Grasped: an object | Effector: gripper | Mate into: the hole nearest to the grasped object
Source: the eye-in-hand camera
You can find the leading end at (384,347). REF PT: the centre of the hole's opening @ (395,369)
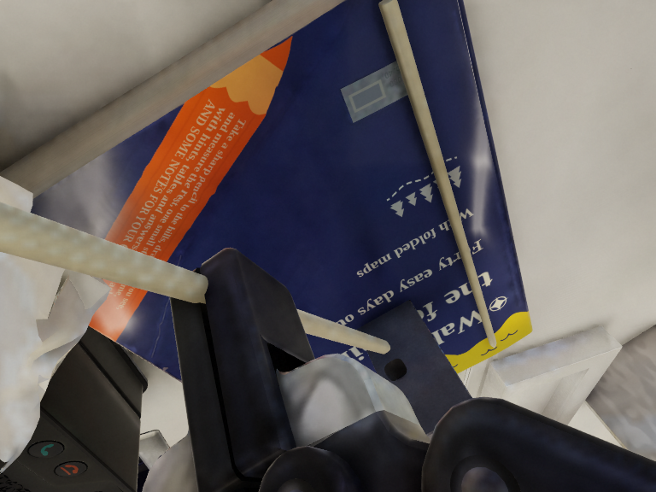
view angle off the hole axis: 30°
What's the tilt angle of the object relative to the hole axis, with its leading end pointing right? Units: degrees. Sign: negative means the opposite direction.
-1
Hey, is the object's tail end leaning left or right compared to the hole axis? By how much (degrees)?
right, 1°
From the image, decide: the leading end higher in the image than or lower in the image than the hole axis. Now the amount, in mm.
higher, 1.1 mm
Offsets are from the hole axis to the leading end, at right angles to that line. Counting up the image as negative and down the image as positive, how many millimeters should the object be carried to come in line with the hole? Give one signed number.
+1.1 mm
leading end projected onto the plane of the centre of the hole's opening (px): (397,367)
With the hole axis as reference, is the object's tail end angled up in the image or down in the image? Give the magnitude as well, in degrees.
down, 23°
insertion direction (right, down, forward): [0.41, 0.63, 0.66]
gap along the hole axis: 20.2 mm
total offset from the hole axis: 1.6 mm
